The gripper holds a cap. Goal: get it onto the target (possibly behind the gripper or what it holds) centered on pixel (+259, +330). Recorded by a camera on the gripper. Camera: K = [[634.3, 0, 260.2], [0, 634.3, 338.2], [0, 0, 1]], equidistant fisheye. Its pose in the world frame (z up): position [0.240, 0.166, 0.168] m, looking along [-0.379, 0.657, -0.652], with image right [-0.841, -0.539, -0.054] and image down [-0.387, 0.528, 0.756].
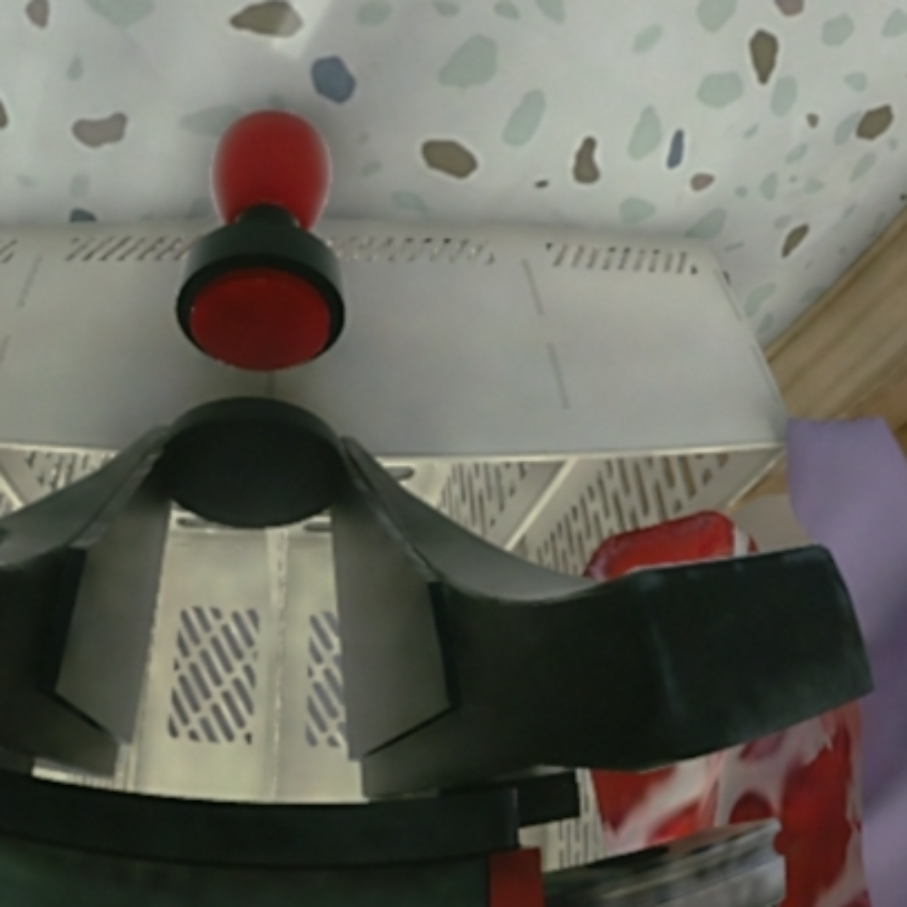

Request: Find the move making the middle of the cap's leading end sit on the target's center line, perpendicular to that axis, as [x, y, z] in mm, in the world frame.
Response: [7.8, -12.4, 0.0]

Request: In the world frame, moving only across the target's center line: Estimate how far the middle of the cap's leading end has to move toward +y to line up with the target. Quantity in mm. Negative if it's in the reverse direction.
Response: -12.4

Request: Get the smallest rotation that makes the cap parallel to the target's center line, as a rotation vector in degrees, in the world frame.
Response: [-7, -3, 0]

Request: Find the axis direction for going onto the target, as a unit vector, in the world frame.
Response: [0.00, 0.00, -1.00]

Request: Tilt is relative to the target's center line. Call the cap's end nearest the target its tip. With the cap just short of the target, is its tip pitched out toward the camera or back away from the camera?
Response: Back away from the camera

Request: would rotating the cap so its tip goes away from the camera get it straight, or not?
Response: no

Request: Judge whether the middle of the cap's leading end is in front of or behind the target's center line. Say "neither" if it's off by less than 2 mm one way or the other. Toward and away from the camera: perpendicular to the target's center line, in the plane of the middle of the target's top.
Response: behind

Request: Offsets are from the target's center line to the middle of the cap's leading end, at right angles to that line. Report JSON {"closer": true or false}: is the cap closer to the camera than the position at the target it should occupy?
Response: {"closer": false}
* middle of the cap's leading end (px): (252, 457)
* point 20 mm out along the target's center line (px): (253, 403)
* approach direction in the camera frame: [0.05, -0.76, 0.65]
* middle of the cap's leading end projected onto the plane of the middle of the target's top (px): (258, 370)
